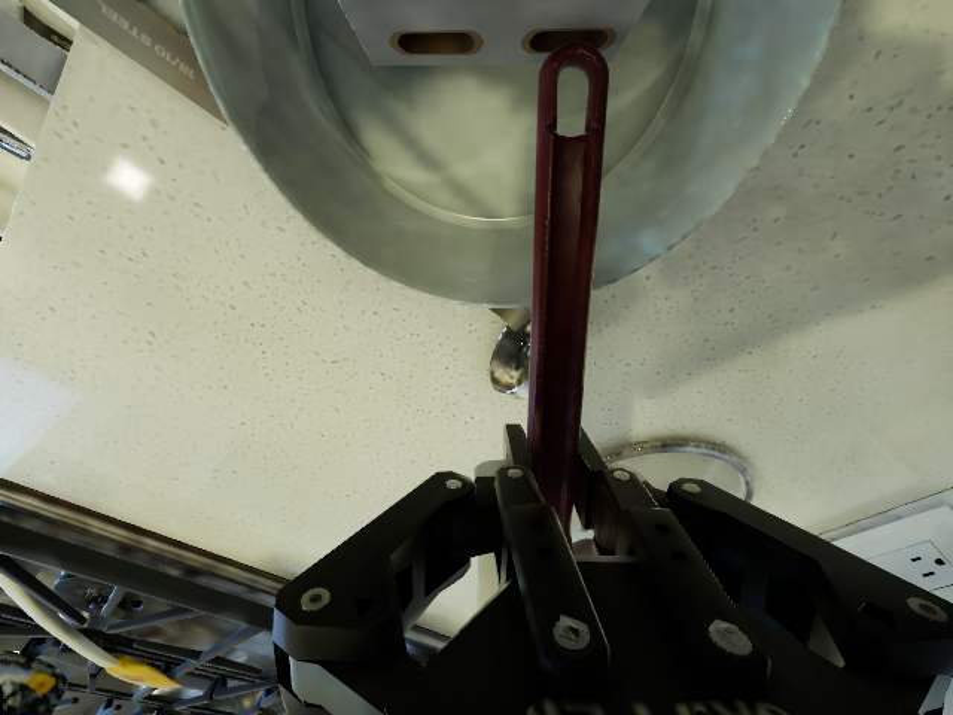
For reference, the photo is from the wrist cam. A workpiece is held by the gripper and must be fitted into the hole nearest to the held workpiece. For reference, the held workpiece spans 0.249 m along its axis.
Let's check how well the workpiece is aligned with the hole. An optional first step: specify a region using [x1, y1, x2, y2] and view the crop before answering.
[470, 0, 770, 300]
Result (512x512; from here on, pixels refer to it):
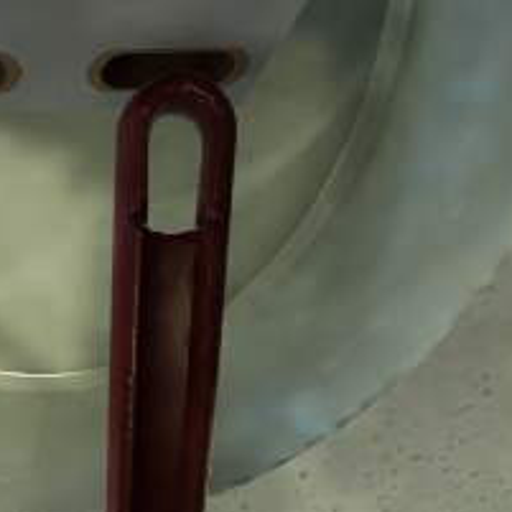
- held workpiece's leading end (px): (179, 73)
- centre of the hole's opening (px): (166, 71)
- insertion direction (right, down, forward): [-0.01, -0.98, -0.21]
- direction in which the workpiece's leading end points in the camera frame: [0.01, -0.97, -0.23]
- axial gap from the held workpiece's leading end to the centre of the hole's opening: 2.6 mm
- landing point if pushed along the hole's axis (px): (180, 55)

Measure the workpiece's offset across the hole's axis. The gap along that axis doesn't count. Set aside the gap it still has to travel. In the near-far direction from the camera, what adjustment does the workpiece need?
Move it farther from the camera.

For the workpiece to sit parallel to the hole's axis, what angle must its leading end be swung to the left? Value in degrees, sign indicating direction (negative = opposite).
1.4
